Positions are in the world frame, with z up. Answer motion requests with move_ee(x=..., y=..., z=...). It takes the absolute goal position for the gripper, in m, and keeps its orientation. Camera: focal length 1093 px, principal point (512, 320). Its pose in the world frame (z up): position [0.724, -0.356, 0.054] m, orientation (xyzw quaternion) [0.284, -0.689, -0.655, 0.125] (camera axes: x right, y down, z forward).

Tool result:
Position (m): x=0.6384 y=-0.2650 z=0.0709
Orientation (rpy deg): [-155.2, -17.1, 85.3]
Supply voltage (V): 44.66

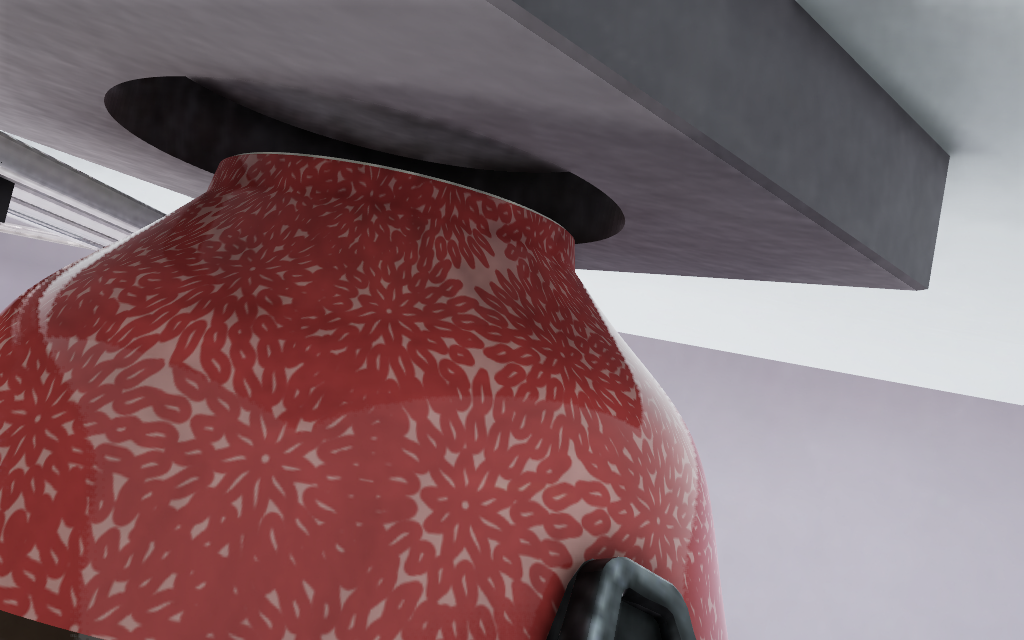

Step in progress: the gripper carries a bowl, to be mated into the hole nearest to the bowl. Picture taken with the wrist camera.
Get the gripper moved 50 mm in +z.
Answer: move_ee(x=0.6384, y=-0.2650, z=0.1209)

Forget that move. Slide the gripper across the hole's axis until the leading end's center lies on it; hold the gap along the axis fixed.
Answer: move_ee(x=0.6449, y=-0.2671, z=0.0709)

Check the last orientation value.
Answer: [-155.2, -17.1, 85.3]
